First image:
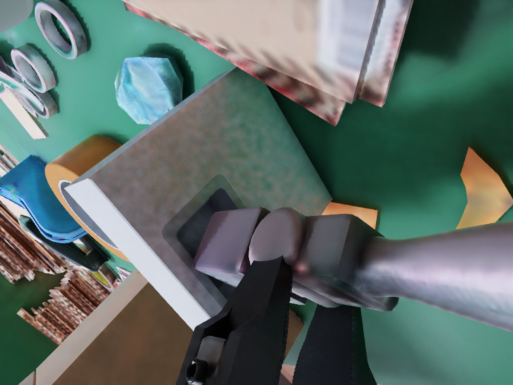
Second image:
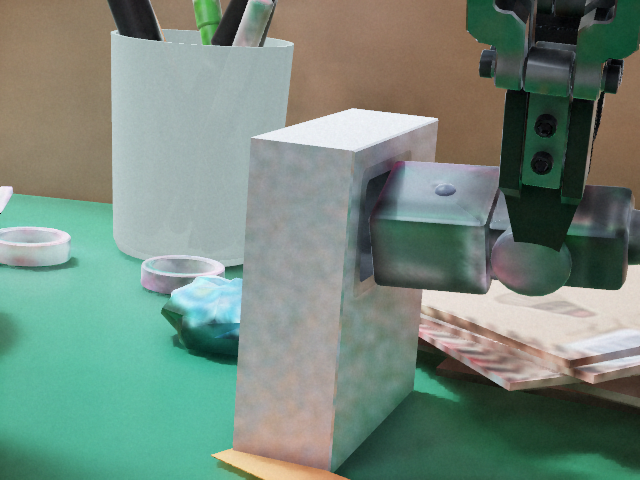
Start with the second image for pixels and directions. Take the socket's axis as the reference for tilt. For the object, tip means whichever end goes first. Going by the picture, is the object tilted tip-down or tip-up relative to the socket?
tip-down
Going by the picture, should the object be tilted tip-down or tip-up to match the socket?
tip-up
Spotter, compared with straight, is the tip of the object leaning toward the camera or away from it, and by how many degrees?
Toward the camera, 2°
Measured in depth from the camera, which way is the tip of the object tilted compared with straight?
Toward the camera
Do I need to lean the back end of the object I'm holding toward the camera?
Yes.
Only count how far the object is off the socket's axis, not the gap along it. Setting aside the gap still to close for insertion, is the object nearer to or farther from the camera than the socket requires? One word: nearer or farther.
nearer
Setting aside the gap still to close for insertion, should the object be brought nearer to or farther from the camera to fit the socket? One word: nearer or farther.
farther
